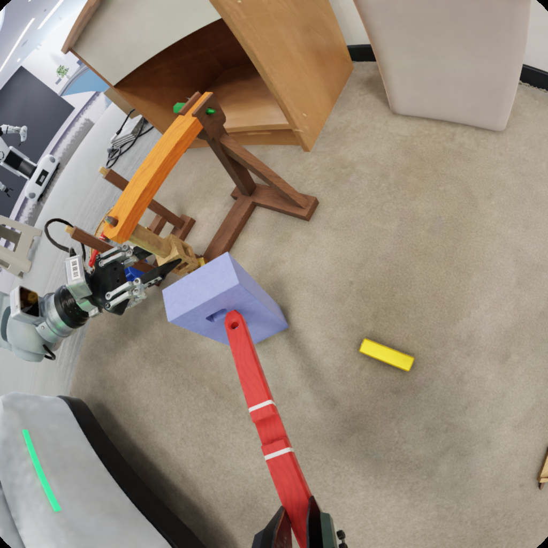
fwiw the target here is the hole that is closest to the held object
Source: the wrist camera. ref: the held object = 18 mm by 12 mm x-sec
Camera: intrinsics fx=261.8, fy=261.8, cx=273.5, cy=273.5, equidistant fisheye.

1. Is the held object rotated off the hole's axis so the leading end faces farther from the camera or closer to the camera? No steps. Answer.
Farther
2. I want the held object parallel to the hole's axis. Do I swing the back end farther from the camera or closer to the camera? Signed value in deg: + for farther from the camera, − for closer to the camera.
16
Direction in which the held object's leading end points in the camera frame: [-0.32, -0.61, 0.72]
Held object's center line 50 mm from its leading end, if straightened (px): [250, 363]
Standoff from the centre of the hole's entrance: 4.0 mm
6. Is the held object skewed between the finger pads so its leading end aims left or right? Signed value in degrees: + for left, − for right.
0
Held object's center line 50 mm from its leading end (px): [245, 357]
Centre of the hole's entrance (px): [218, 315]
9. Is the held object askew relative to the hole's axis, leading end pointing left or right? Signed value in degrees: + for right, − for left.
3
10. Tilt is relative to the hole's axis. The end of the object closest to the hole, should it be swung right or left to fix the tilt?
It should be swung left.
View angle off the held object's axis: 49°
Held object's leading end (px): [232, 313]
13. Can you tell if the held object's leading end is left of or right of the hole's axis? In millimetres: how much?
Right, 13.2 mm
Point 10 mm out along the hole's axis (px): [221, 324]
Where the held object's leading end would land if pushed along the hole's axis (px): [231, 310]
